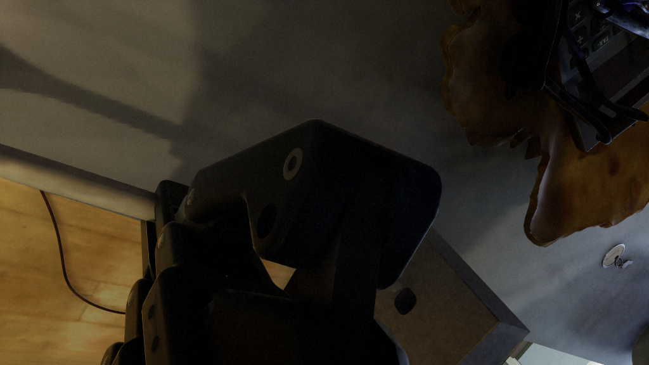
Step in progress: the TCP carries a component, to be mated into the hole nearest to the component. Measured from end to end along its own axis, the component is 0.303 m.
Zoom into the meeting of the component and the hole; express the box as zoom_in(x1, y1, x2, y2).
zoom_in(350, 230, 460, 340)
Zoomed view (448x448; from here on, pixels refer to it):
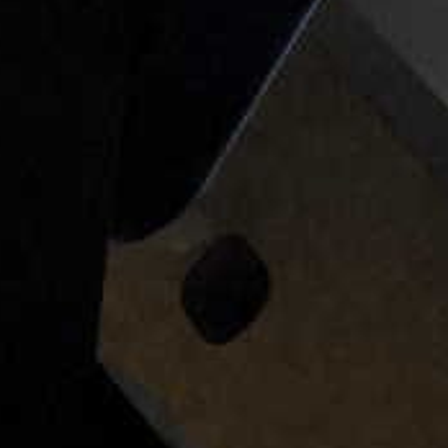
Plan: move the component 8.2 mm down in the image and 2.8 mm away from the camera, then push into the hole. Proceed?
No. Tilt the component's back end 4.7° toward the camera, pivoting on its leading end. Then make that move, and guide it straight in.
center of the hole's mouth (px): (224, 288)
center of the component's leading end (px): (195, 210)
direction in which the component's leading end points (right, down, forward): [0.79, 0.34, 0.51]
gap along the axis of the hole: 12.7 mm
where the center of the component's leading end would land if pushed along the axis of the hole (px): (256, 231)
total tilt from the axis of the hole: 4.8°
